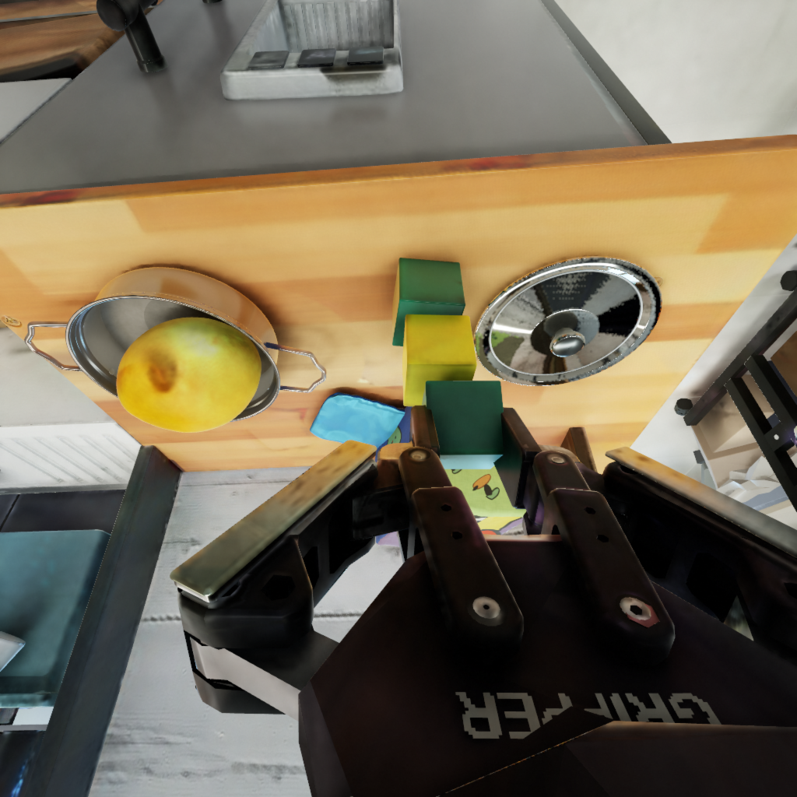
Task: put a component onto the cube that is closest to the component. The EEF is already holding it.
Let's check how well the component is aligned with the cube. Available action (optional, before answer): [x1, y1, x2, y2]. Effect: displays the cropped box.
[390, 320, 570, 500]
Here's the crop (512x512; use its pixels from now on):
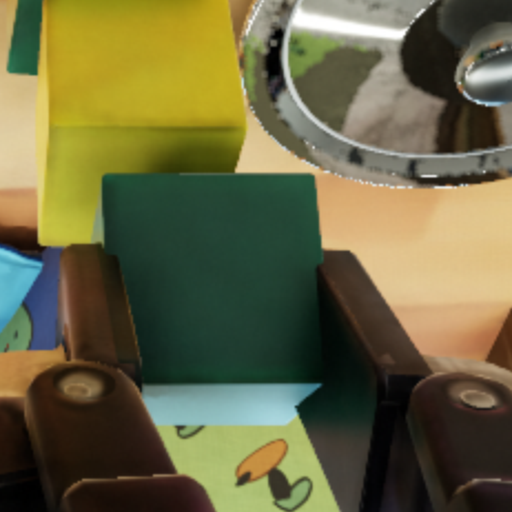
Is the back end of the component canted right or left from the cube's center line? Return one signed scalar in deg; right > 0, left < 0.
-2.7
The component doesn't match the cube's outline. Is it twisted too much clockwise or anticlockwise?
anticlockwise
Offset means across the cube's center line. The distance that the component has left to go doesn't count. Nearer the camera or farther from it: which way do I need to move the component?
Farther from it.
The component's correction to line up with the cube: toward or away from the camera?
Away
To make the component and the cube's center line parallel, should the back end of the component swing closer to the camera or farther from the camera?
Closer
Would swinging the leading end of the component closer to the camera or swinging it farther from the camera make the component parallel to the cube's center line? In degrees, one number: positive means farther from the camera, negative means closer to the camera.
15.1
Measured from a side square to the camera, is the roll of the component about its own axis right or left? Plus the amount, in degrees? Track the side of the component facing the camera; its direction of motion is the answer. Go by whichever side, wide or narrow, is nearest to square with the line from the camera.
Right, 9.1°
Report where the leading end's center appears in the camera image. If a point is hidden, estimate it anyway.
(194, 209)
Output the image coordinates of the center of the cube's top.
(137, 192)
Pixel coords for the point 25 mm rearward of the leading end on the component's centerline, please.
(203, 377)
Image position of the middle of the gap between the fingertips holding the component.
(203, 300)
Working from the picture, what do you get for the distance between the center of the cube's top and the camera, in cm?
18.5 cm
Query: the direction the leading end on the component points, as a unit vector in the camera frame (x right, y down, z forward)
[0.00, -0.94, 0.34]
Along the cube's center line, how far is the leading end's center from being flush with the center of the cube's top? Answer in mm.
6 mm
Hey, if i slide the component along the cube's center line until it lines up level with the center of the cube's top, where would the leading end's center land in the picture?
(190, 175)
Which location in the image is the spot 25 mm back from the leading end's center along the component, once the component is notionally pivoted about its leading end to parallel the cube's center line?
(211, 359)
